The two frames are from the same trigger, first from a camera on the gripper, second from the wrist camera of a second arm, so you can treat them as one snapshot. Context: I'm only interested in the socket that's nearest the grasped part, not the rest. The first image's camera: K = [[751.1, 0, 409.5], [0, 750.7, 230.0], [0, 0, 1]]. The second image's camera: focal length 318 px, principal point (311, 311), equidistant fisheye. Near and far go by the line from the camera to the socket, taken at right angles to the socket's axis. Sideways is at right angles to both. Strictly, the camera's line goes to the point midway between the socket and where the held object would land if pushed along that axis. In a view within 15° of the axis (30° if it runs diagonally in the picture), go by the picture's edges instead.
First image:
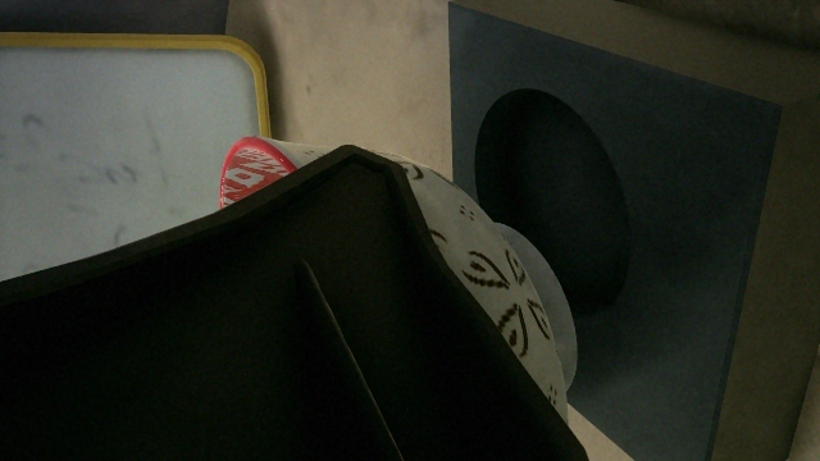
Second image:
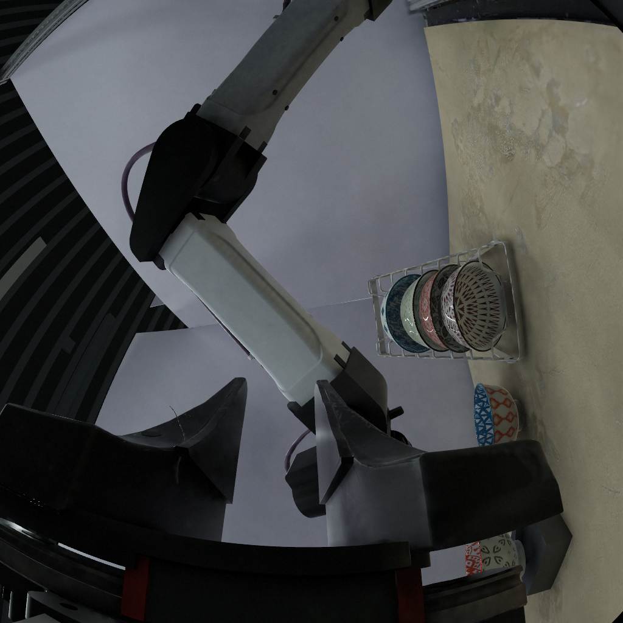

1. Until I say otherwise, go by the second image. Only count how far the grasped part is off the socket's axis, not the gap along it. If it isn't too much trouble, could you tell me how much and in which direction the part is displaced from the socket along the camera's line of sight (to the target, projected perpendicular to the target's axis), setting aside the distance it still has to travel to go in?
18.7 mm toward the camera
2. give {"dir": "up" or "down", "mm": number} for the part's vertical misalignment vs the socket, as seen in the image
{"dir": "down", "mm": 17.6}
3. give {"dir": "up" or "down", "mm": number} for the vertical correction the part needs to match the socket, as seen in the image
{"dir": "up", "mm": 17.6}
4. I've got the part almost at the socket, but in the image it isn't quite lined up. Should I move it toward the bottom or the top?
top
